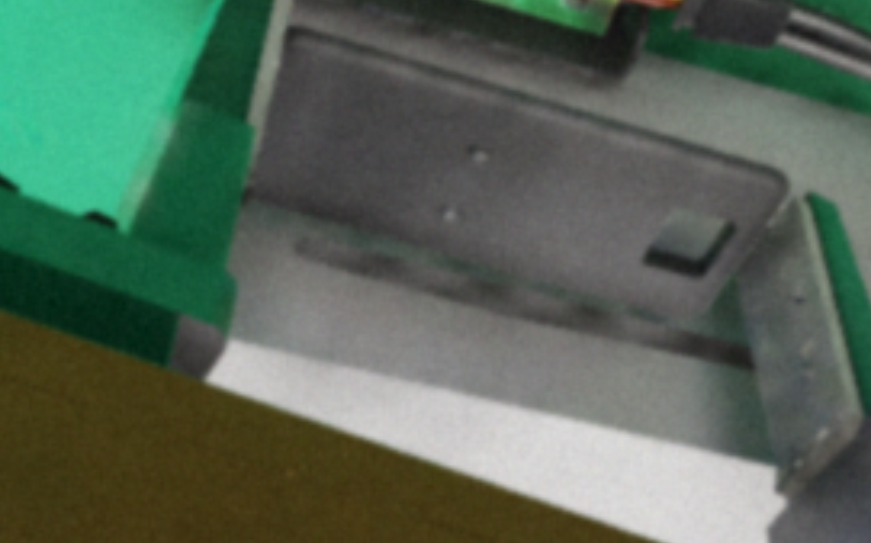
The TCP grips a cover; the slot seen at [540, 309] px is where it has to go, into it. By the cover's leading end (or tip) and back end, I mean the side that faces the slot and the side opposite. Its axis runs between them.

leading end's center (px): (466, 258)
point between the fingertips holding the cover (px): (532, 128)
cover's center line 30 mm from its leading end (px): (532, 129)
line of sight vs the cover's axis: 36°
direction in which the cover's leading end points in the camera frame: [-0.35, 0.66, 0.67]
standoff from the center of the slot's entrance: 3 mm
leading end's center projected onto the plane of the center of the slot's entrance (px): (460, 270)
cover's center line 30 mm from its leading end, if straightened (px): (534, 102)
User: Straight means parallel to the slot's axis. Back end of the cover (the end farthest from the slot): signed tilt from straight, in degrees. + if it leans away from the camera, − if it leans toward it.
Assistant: -9°
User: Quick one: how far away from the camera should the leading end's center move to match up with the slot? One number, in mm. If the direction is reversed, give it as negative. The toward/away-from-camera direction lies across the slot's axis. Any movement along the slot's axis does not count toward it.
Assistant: 0
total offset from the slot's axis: 12 mm
